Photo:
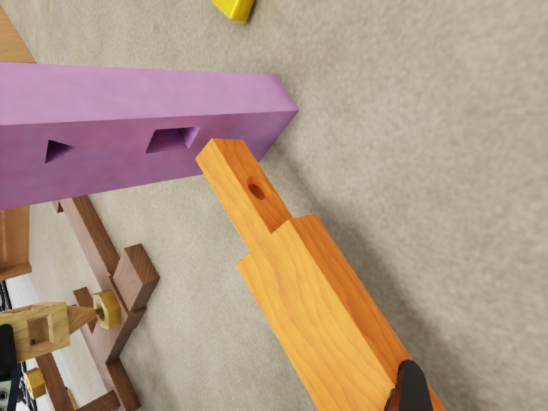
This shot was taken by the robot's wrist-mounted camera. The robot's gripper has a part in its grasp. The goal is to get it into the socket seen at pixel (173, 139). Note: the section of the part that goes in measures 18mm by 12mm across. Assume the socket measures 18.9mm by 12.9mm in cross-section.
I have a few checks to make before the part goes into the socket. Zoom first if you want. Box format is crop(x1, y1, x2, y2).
crop(70, 70, 320, 320)
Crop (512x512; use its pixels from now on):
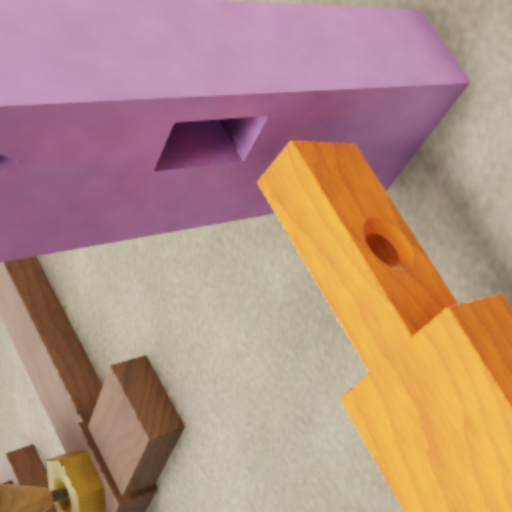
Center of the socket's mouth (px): [212, 143]
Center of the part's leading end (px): [306, 161]
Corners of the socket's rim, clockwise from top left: [174, 122], [269, 115], [244, 160], [153, 171]
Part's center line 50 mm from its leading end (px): [443, 383]
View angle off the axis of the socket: 58 degrees
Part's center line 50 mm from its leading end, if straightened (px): [441, 384]
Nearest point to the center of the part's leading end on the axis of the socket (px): [229, 174]
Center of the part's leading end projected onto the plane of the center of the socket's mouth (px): [289, 133]

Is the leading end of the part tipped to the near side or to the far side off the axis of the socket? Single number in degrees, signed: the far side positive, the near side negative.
0

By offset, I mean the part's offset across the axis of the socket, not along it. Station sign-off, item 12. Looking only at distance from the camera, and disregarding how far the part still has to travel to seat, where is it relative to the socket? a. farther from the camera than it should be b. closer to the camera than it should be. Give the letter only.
a

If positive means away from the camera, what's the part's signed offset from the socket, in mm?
+10.2 mm

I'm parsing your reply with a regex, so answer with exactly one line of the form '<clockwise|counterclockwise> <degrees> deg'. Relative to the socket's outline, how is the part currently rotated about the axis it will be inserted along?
clockwise 11 deg

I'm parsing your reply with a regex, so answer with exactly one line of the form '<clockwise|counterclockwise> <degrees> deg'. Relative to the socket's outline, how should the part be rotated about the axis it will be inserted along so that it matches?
counterclockwise 11 deg
